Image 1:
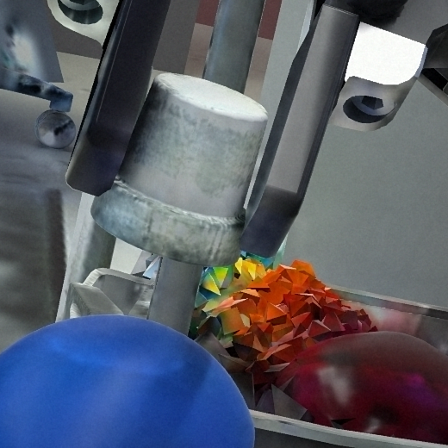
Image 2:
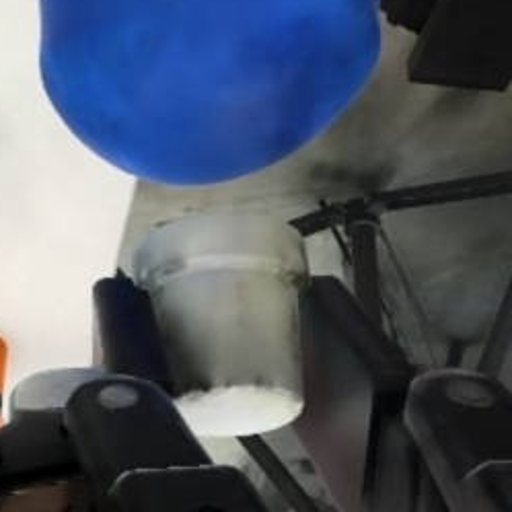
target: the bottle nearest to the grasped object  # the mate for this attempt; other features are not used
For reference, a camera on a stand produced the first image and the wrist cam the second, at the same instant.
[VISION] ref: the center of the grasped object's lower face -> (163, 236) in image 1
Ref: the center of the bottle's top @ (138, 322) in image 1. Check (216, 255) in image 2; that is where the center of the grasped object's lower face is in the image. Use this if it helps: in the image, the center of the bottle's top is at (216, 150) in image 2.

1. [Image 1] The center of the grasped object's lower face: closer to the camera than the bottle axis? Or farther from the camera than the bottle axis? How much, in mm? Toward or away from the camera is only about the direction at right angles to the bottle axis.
4.8 mm closer

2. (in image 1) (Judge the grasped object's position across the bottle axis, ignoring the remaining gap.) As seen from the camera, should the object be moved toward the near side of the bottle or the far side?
far

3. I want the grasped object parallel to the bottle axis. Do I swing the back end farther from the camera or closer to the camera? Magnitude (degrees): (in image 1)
5 degrees farther

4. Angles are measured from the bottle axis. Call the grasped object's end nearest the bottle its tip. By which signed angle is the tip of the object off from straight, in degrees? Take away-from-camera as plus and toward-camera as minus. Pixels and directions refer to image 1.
+5°
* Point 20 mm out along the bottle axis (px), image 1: (164, 205)
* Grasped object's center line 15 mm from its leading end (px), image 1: (193, 150)
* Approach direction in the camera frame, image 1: [-0.22, 0.96, 0.16]
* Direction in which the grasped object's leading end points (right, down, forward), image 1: [-0.32, 0.92, 0.25]
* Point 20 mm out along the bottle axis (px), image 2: (215, 259)
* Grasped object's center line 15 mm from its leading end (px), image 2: (225, 348)
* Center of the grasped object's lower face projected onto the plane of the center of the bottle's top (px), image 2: (216, 171)
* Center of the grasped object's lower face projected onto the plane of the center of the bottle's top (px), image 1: (142, 329)
